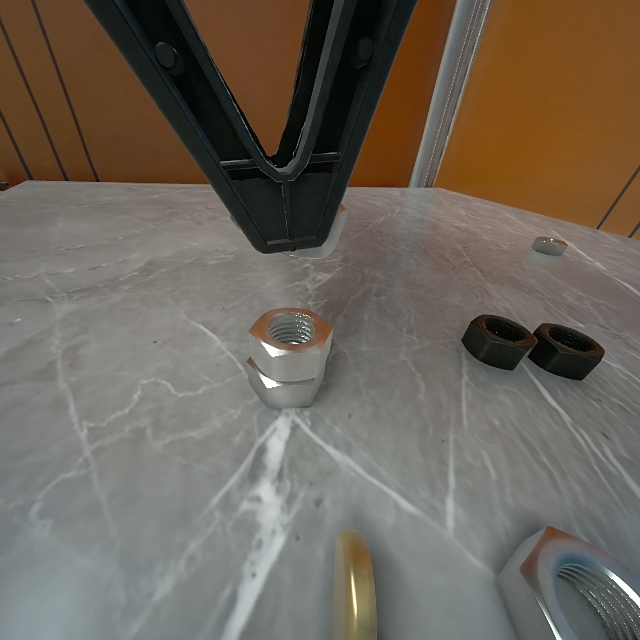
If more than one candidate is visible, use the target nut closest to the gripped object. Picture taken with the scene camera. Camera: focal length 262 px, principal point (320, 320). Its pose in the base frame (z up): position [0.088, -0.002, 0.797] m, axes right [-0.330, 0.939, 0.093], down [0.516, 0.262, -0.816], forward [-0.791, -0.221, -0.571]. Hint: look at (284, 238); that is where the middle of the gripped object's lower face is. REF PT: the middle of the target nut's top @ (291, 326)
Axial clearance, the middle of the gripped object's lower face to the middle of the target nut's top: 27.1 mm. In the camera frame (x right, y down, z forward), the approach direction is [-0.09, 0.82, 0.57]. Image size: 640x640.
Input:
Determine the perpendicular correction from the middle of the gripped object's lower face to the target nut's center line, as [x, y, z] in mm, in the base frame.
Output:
[-0.8, 2.5, 0.0]
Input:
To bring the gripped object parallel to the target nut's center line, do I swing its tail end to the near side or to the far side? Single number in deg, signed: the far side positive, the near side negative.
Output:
-2
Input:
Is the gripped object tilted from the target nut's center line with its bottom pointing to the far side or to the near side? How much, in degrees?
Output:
2° to the near side
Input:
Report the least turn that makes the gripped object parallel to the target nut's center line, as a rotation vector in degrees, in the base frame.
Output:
[12, 7, 0]
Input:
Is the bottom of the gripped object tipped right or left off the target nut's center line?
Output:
left
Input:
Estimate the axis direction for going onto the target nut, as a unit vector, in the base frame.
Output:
[0.00, 0.00, -1.00]
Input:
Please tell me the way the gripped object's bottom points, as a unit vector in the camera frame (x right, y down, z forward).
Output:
[-0.33, 0.80, 0.50]
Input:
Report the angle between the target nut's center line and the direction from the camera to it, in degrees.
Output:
53
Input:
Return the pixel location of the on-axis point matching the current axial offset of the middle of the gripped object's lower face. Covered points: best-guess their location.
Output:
(295, 239)
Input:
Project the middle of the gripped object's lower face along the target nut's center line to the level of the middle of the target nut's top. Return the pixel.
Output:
(283, 325)
